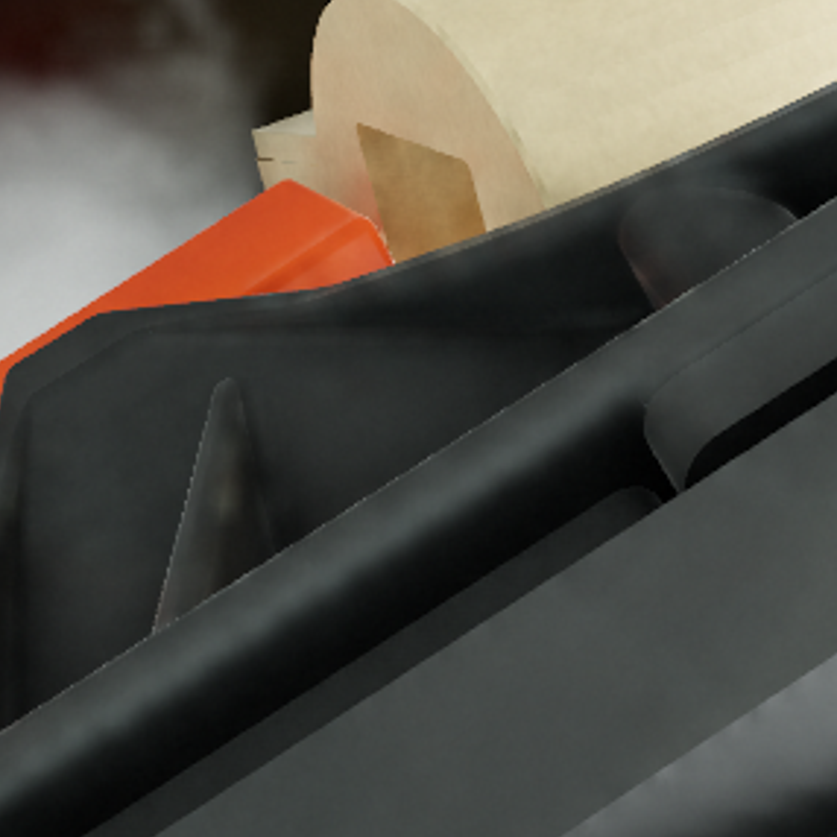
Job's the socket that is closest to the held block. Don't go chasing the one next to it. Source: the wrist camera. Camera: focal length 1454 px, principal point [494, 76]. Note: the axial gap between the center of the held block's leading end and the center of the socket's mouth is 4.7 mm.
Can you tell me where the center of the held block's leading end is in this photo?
[384, 294]
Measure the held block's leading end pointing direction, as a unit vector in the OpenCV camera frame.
[0.79, -0.51, 0.33]
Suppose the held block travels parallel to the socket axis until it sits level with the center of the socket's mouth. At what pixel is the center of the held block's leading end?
[418, 279]
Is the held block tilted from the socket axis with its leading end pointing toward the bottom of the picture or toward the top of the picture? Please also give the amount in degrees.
Up, 11 degrees
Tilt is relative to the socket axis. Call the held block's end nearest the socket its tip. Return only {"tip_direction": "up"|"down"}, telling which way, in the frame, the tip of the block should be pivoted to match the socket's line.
{"tip_direction": "down"}
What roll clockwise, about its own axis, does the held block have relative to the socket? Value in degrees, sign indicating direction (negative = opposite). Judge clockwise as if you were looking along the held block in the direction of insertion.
-2
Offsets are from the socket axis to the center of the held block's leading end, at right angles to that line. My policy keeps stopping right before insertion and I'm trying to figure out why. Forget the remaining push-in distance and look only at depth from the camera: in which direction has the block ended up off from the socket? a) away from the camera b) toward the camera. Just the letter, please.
a
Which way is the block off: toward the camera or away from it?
Away from the camera, 8.8 mm.
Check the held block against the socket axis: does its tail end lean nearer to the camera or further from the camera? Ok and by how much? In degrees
Further, 6 degrees
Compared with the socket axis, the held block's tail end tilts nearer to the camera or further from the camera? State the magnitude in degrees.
Further, 6 degrees
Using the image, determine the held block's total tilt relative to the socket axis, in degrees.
13 degrees
